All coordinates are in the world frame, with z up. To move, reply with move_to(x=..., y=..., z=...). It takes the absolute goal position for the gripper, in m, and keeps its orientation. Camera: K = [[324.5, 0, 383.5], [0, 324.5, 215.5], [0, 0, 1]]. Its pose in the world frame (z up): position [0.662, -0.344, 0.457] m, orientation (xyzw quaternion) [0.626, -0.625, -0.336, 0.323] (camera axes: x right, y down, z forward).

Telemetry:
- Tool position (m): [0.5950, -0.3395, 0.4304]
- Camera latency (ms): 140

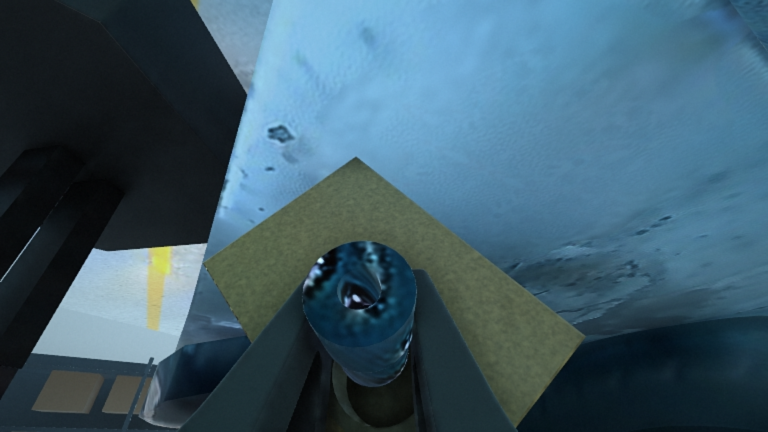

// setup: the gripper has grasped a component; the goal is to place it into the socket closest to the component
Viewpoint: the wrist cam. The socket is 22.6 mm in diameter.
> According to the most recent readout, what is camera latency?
140 ms

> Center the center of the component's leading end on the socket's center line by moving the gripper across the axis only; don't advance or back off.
move_to(x=0.5951, y=-0.3410, z=0.4346)
